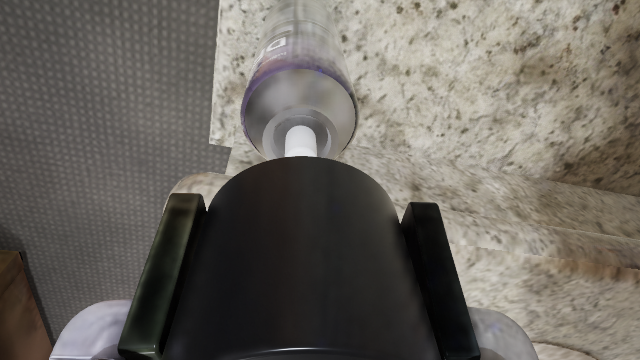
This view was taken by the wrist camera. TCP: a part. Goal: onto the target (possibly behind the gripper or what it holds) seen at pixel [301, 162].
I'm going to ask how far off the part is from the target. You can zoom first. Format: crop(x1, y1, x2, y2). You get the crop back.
crop(110, 30, 440, 360)
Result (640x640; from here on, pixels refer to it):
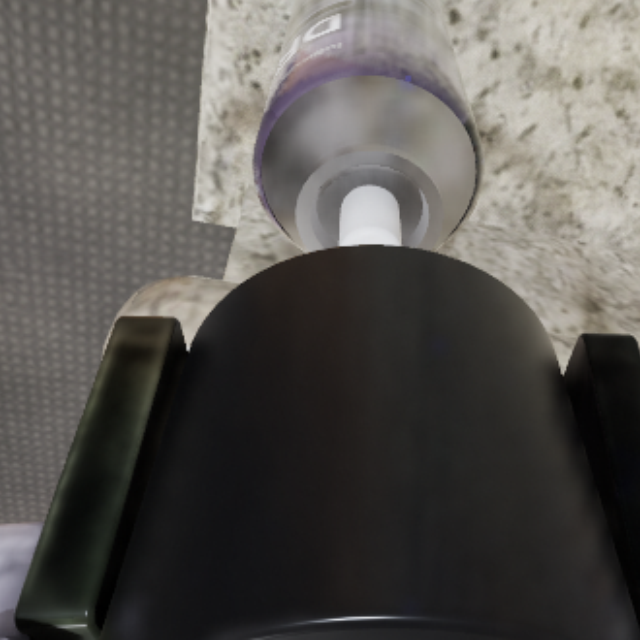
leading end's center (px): (373, 399)
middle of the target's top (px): (370, 257)
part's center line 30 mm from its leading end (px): (374, 601)

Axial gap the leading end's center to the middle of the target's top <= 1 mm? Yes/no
no
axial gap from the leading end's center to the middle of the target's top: 41 mm
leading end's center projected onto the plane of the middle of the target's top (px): (371, 239)

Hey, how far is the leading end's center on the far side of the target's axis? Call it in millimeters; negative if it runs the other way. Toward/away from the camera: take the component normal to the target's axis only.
-4

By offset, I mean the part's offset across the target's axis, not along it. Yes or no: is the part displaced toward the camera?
Yes
